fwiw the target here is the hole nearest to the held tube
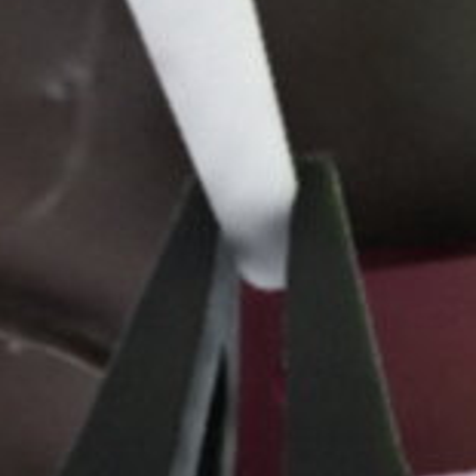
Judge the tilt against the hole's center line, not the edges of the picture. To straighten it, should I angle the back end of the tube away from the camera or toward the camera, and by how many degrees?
Away from the camera, 14 degrees
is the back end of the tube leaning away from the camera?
no
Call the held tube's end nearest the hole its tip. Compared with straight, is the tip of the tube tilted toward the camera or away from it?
The tip is tilted 14° away from the camera.
